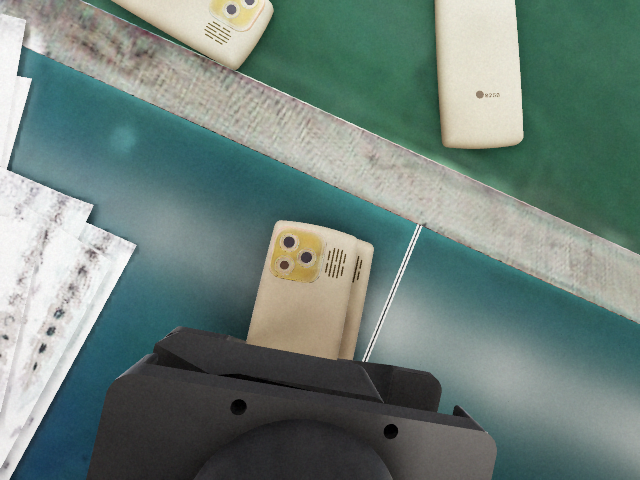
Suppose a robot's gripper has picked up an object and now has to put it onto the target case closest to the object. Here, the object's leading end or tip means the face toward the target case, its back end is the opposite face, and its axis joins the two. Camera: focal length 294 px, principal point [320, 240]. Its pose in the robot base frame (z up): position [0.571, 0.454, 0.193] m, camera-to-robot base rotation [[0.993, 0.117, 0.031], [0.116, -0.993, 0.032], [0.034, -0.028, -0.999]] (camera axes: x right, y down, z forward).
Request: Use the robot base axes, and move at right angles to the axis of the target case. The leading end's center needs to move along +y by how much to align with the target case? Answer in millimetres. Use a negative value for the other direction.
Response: -2
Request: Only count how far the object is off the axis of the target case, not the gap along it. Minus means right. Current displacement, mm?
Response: 11 mm
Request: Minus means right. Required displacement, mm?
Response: -11 mm
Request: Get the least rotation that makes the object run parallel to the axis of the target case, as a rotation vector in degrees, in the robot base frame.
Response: [0, -4, 0]
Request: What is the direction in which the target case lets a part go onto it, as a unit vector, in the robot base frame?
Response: [0.00, 0.00, -1.00]
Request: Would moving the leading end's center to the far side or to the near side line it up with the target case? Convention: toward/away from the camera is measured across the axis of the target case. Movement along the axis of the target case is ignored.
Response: Far side
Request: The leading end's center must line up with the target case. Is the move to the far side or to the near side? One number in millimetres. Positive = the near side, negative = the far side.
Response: -2
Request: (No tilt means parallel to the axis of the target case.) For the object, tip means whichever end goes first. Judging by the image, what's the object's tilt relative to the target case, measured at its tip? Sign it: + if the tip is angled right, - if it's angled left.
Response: -4°
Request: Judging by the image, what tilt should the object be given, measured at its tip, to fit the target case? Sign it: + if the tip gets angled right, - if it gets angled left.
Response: 4°
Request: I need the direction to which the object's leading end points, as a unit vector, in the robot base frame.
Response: [-0.07, 0.00, -1.00]
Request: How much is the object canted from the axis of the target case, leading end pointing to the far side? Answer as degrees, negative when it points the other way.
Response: 0
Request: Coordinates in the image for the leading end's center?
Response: [295, 336]
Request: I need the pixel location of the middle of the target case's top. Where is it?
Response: [313, 339]
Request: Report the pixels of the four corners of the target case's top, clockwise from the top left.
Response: [297, 230], [370, 245], [330, 449], [255, 435]
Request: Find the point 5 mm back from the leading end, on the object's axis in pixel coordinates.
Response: [295, 339]
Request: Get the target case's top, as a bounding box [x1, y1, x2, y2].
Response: [255, 230, 370, 449]
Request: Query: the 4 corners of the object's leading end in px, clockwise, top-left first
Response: [272, 216], [361, 235], [317, 456], [224, 443]
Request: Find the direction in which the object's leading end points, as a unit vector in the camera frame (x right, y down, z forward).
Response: [-0.11, 0.02, 0.99]
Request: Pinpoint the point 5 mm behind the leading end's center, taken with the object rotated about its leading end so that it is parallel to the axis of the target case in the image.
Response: [294, 338]
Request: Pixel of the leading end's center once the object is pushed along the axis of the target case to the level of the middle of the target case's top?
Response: [295, 334]
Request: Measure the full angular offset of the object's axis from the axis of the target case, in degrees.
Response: 4°
